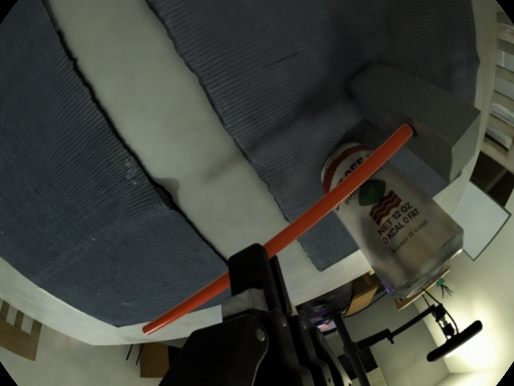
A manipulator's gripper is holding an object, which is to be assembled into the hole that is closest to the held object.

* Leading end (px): (407, 129)
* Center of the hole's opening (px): (411, 130)
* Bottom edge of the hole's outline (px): (417, 137)
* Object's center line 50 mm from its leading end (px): (349, 184)
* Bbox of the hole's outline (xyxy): [405, 123, 418, 137]
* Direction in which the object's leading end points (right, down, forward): [0.76, -0.63, -0.13]
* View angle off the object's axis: 55.4°
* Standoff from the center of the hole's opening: 1.9 mm
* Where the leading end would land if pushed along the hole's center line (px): (409, 127)
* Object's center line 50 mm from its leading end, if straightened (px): (347, 184)
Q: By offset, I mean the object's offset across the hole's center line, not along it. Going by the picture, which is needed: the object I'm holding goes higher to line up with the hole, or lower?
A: lower
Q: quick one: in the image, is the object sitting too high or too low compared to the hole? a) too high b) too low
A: a
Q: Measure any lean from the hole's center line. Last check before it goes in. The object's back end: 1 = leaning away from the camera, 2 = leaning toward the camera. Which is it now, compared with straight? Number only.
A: 2
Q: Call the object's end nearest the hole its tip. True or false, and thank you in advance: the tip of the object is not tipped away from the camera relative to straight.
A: False
